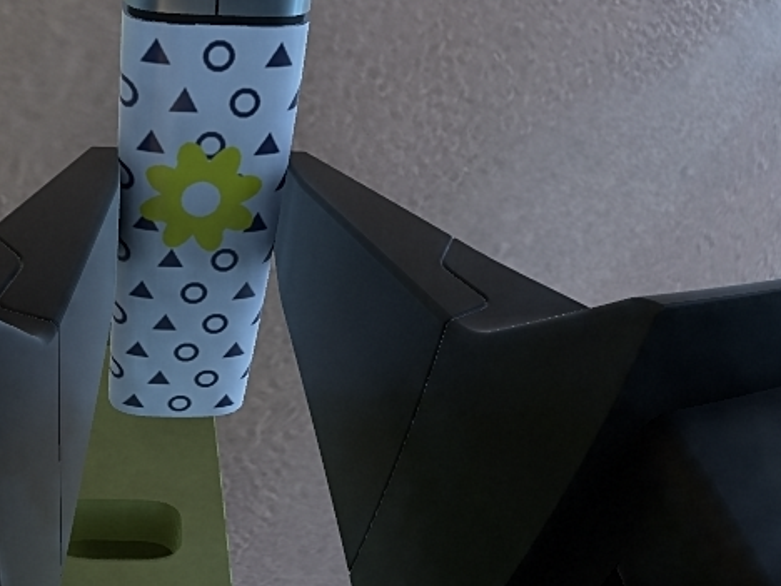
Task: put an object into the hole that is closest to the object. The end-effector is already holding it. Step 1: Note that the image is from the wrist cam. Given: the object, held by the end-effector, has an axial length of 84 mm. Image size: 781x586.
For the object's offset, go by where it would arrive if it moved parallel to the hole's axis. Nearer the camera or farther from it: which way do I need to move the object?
Nearer the camera.
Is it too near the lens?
No
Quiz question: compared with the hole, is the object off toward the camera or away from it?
Away from it
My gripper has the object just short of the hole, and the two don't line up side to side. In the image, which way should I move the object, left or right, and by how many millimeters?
Left, 8.2 mm
